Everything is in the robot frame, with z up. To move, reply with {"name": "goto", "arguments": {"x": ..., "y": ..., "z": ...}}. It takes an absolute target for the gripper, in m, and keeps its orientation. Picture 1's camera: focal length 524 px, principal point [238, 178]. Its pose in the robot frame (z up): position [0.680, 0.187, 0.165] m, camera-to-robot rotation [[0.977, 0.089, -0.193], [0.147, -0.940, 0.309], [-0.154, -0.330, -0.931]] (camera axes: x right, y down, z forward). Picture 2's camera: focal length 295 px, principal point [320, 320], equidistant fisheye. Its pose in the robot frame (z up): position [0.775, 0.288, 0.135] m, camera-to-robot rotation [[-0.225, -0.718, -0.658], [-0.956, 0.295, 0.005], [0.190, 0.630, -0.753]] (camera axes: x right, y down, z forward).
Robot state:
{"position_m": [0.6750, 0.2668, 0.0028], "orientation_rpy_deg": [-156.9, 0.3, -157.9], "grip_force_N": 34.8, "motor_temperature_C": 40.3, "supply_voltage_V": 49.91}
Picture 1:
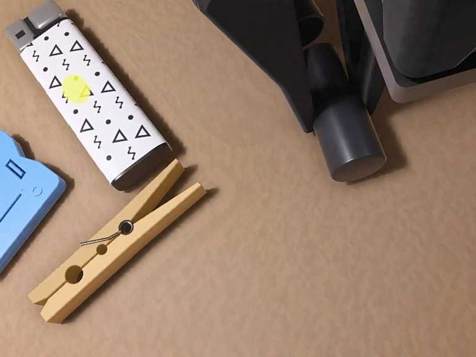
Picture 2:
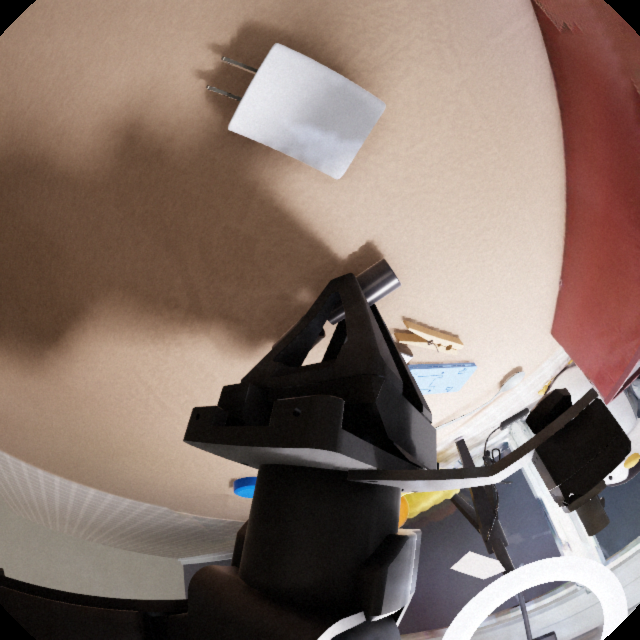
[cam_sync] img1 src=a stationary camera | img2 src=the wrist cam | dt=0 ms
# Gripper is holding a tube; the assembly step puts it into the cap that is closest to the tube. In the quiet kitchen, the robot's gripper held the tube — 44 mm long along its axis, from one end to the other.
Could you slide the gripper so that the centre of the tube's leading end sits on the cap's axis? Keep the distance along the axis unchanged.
{"name": "goto", "arguments": {"x": 0.6751, "y": 0.2669, "z": 0.0024}}

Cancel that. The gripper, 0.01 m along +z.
{"name": "goto", "arguments": {"x": 0.6750, "y": 0.2668, "z": 0.0128}}
